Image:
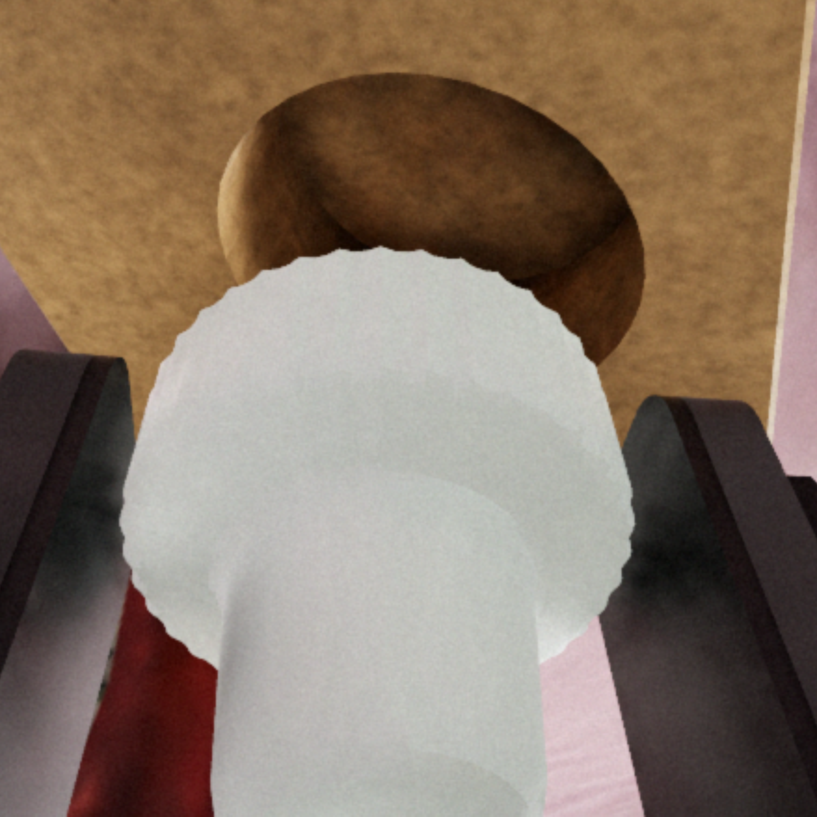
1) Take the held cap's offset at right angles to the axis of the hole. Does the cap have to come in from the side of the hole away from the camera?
Yes
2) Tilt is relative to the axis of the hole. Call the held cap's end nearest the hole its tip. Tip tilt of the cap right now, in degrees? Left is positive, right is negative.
+11°
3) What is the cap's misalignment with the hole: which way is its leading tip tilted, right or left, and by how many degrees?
Left, 11 degrees
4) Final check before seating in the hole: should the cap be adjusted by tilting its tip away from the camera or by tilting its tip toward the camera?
It should be adjusted by tilting its tip 15° toward the camera.
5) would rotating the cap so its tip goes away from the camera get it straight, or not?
no
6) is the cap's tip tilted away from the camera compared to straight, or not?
yes
